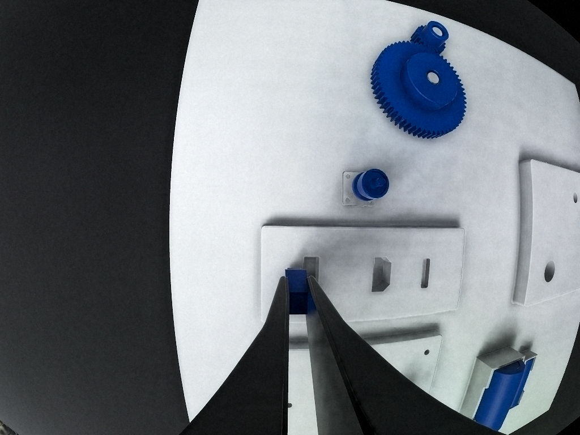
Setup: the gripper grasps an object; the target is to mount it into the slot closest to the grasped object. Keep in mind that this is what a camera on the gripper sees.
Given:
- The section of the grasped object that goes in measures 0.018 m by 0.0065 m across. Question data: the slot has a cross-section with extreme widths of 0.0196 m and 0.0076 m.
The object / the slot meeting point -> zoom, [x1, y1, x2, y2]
[250, 230, 360, 340]
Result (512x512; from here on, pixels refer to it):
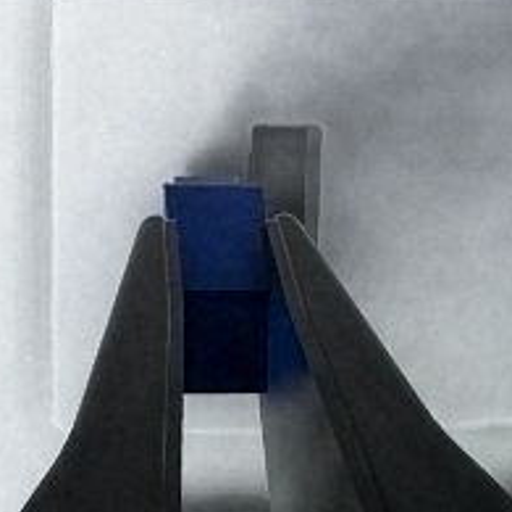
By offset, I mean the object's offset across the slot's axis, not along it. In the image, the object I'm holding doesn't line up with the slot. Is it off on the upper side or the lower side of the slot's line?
lower
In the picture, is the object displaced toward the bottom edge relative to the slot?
Yes
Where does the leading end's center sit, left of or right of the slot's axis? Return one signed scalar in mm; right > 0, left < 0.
-8.7
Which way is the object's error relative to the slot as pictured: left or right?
Left
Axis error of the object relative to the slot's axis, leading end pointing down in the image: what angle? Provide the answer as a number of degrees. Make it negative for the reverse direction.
-1.1
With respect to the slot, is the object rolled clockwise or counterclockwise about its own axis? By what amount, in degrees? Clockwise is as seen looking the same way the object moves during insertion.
clockwise, 0.2°
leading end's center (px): (203, 259)
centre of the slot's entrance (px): (284, 215)
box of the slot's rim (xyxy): [246, 124, 322, 304]
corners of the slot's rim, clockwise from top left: (251, 124), (322, 124), (315, 303), (246, 304)
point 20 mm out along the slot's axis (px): (311, 264)
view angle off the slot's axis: 14.8°
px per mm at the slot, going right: 9.3
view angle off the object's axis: 16.4°
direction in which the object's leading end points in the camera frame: [-0.05, -0.03, 1.00]
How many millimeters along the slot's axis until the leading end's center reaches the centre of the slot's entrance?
Hard to tell when looking along the axis: roughly 0 to 6 mm. A look from the side would help.
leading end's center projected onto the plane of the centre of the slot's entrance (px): (202, 255)
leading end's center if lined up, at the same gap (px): (285, 219)
